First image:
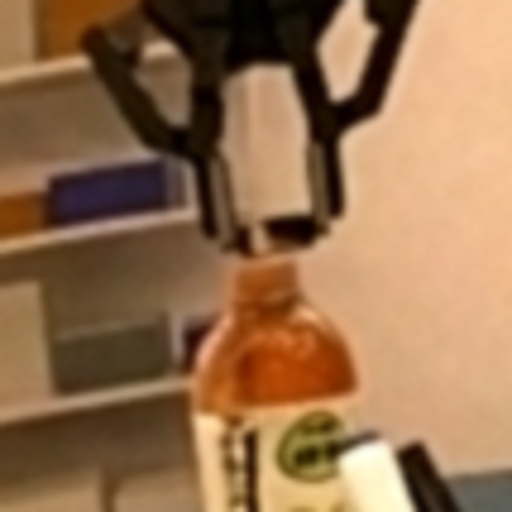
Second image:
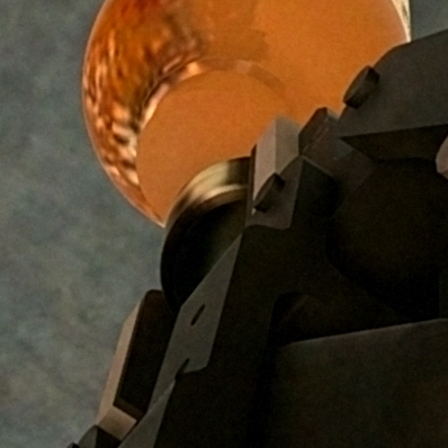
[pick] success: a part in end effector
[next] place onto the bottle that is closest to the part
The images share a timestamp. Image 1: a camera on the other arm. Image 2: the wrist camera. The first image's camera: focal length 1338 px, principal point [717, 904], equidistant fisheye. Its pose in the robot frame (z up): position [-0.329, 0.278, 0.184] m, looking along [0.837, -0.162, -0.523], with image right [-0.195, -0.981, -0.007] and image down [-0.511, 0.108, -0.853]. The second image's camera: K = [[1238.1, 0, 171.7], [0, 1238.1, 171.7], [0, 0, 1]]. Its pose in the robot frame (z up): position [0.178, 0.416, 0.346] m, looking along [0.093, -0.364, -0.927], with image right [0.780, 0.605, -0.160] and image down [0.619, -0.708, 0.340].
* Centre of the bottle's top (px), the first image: [264, 263]
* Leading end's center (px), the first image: [279, 254]
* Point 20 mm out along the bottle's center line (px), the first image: [260, 212]
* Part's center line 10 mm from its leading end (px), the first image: [275, 229]
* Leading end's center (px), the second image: [255, 240]
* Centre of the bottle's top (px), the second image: [212, 167]
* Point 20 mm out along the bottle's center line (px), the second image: [195, 213]
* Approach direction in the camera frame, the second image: [0.16, -0.34, 0.93]
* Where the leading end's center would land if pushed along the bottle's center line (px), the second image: [256, 235]
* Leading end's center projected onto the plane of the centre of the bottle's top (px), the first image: [279, 260]

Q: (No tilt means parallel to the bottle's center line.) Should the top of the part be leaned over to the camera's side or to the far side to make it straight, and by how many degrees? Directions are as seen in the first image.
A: To the camera's side, 6 degrees.

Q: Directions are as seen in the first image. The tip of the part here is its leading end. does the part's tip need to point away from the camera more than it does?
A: yes

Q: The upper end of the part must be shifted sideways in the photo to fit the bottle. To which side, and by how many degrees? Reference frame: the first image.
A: Right, 4°

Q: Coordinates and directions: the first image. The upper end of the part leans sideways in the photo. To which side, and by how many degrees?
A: Left, 4°

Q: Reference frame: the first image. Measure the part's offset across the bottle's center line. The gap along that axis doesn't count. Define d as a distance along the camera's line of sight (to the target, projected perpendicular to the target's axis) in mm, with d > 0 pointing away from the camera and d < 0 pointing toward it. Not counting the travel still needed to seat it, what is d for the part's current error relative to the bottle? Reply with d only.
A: 12.2

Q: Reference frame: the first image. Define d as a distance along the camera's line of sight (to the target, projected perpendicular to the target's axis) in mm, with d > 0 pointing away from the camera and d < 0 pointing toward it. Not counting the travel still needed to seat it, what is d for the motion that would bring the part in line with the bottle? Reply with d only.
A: -12.2

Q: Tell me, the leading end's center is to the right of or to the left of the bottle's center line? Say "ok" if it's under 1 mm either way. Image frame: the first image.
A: Right

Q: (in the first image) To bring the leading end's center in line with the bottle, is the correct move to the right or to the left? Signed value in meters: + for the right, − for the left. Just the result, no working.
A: -0.0060
